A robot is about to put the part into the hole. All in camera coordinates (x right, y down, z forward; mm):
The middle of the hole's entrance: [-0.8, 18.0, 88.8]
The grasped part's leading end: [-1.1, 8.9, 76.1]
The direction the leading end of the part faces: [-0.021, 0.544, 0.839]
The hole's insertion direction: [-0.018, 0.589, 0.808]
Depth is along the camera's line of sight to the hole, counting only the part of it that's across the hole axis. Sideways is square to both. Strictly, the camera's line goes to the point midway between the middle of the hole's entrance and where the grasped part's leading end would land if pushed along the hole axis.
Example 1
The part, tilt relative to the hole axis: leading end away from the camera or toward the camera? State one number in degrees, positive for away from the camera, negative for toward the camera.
3

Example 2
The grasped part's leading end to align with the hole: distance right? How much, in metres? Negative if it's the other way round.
0.0006

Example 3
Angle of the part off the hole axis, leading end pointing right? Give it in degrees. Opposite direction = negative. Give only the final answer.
0
